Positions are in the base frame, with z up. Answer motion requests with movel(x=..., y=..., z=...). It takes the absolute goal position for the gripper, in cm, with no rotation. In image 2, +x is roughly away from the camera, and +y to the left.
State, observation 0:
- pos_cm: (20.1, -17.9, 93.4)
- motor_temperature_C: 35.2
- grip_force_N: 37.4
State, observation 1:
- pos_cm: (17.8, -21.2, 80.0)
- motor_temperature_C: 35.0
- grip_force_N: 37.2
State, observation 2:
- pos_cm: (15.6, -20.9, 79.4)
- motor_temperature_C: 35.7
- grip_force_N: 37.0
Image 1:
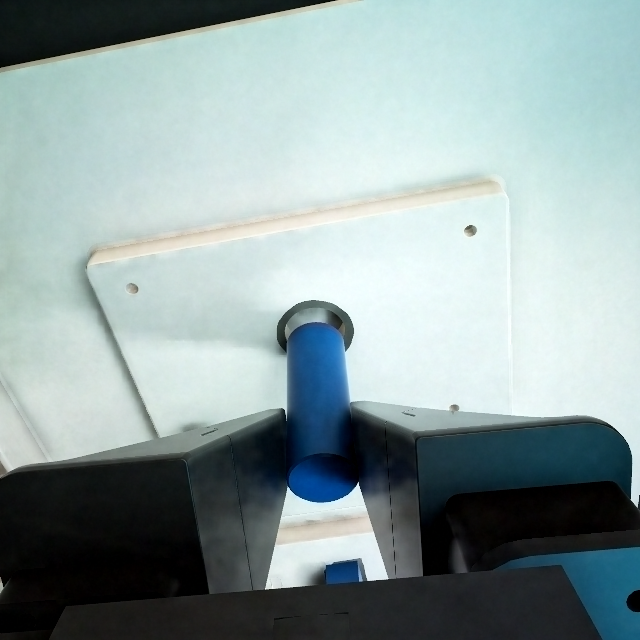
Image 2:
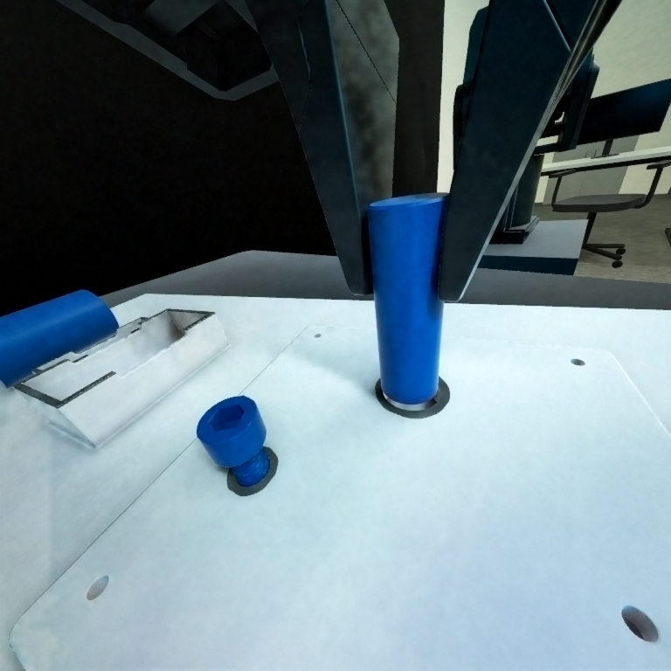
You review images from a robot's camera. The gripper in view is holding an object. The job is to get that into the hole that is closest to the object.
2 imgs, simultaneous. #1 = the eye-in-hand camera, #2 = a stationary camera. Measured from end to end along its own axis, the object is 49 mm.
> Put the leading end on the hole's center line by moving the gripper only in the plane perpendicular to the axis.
movel(x=15.8, y=-21.0, z=79.4)

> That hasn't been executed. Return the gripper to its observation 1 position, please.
movel(x=17.8, y=-21.2, z=80.0)
